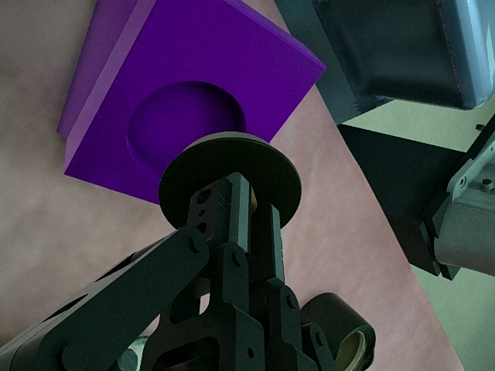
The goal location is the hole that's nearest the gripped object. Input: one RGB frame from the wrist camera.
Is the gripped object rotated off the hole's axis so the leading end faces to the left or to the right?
right

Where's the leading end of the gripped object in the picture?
(229, 178)

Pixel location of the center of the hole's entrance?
(188, 137)

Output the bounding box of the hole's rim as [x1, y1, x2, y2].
[126, 80, 246, 184]

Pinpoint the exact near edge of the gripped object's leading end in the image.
(214, 132)

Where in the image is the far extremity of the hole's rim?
(205, 180)

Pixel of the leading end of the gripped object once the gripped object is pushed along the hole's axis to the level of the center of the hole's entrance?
(211, 133)
